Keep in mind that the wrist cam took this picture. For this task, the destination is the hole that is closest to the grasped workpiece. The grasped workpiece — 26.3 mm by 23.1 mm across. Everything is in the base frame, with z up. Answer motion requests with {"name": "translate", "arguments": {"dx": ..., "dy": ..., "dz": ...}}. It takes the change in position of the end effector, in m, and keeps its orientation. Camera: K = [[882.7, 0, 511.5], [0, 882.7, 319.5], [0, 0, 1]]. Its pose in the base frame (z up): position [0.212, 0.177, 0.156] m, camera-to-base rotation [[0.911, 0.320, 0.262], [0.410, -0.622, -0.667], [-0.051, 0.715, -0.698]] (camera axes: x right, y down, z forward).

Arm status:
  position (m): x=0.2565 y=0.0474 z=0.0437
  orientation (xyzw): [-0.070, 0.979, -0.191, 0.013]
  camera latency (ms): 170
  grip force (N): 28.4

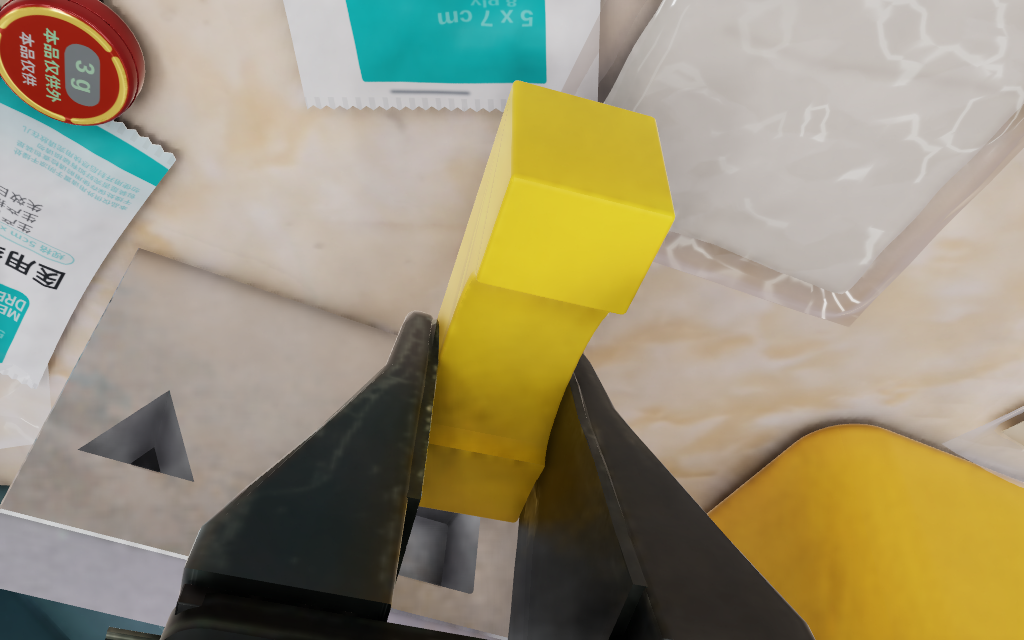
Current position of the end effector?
x=0.2565 y=0.0474 z=0.0437
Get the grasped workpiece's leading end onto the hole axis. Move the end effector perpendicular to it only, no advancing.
{"name": "translate", "arguments": {"dx": 0.0020, "dy": 0.0000, "dz": -0.0021}}
